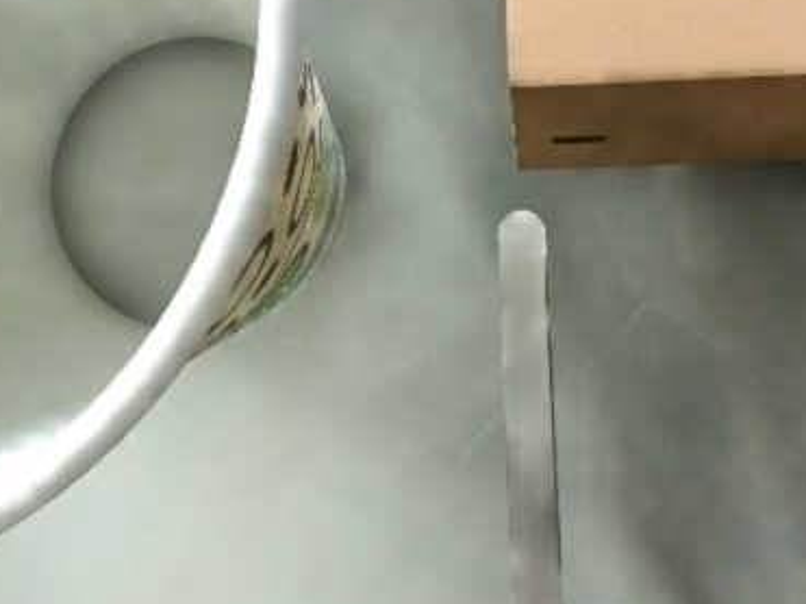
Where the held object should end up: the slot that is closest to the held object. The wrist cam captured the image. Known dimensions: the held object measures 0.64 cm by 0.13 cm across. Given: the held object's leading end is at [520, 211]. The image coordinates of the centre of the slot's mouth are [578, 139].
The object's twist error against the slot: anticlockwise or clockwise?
The twist error is anticlockwise.

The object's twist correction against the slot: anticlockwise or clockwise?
The twist correction is clockwise.

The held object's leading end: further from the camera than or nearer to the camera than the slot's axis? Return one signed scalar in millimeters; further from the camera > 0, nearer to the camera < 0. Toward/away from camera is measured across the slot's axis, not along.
0

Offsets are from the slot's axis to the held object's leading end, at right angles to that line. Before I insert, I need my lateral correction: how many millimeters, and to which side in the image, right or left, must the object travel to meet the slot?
8 mm, right

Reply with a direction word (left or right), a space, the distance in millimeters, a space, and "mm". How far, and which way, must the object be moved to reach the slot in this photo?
right 8 mm
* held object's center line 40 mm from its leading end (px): [533, 516]
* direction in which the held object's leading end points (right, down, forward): [-0.03, -0.96, 0.29]
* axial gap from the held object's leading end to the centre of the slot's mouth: 10 mm
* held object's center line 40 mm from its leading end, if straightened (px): [529, 516]
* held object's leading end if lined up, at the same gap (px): [581, 208]
